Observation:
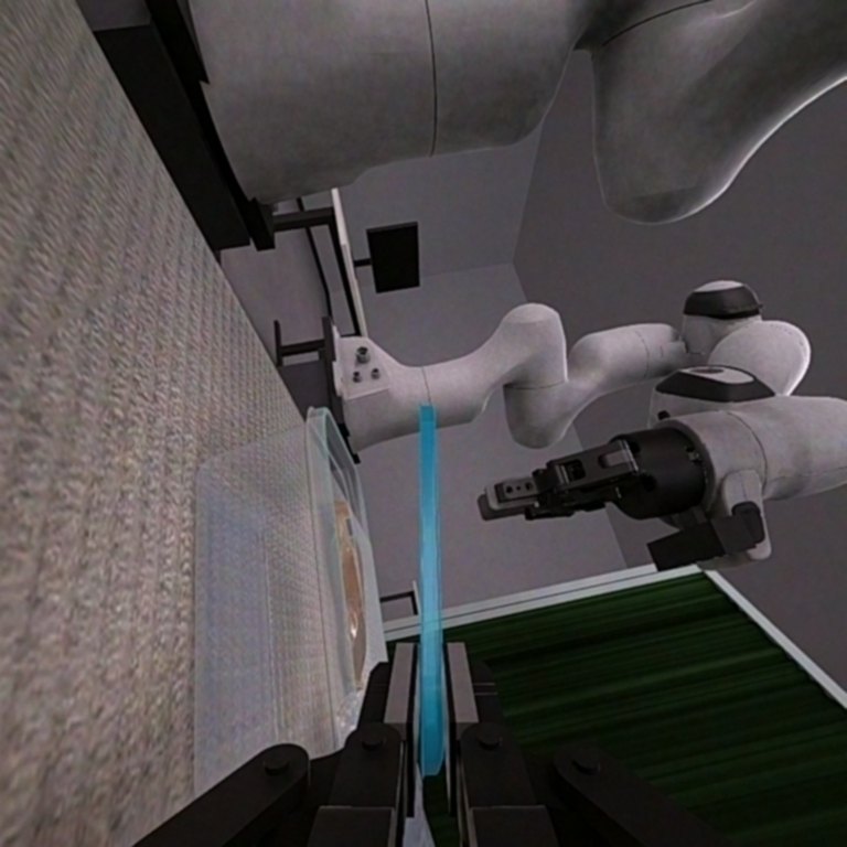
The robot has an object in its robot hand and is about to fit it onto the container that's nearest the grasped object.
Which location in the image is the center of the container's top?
(364, 590)
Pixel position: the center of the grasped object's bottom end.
(420, 578)
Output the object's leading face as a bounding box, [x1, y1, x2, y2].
[419, 381, 422, 782]
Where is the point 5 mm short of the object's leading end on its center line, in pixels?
(431, 578)
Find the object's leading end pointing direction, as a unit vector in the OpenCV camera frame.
[-1.00, 0.01, 0.00]
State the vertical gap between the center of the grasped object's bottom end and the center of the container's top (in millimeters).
24.8
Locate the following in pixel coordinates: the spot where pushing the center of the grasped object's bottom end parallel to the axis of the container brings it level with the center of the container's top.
(367, 589)
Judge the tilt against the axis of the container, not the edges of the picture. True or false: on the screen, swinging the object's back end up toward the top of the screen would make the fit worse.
False
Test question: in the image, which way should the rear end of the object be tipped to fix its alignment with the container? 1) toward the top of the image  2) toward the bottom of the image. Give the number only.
1
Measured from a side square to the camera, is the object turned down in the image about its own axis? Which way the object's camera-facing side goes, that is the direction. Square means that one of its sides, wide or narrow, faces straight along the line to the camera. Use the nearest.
no
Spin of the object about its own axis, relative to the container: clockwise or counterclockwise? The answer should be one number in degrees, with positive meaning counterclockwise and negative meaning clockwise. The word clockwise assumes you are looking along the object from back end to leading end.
-17
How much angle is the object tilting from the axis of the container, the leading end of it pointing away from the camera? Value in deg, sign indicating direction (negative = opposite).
0
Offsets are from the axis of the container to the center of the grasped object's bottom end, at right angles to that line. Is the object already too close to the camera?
No
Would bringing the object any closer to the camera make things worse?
No
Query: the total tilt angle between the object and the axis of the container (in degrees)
11
